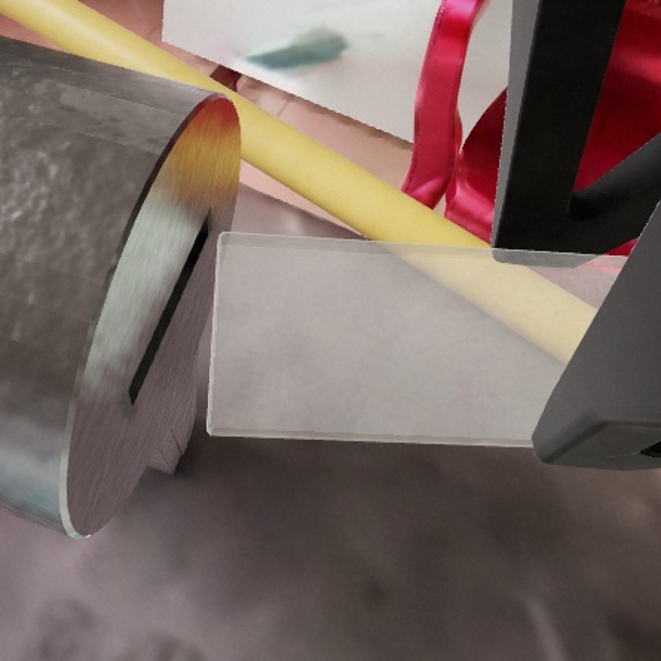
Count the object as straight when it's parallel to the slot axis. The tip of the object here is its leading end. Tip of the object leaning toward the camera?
Yes
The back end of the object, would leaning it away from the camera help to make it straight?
No
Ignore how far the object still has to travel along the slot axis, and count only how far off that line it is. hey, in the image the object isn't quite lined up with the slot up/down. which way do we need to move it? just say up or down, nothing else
up
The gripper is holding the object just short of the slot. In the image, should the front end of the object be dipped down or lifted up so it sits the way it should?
up
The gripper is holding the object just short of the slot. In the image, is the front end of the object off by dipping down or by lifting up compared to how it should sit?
down
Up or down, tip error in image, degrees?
Down 14°
